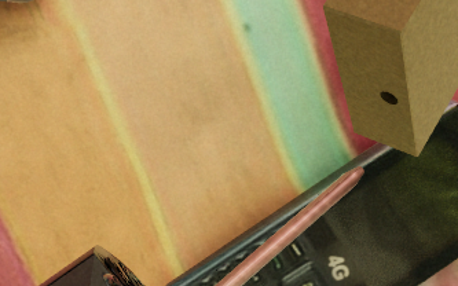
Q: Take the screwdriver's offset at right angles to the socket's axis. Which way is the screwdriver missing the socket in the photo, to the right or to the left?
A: It's missing it to the right.
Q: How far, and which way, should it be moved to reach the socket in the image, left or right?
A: 3.1 mm left
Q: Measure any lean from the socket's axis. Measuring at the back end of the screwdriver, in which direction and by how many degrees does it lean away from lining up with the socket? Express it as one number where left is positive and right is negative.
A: +17°
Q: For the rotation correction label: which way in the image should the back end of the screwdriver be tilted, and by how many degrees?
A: Right, 17°
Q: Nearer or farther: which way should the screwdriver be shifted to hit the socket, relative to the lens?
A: Farther
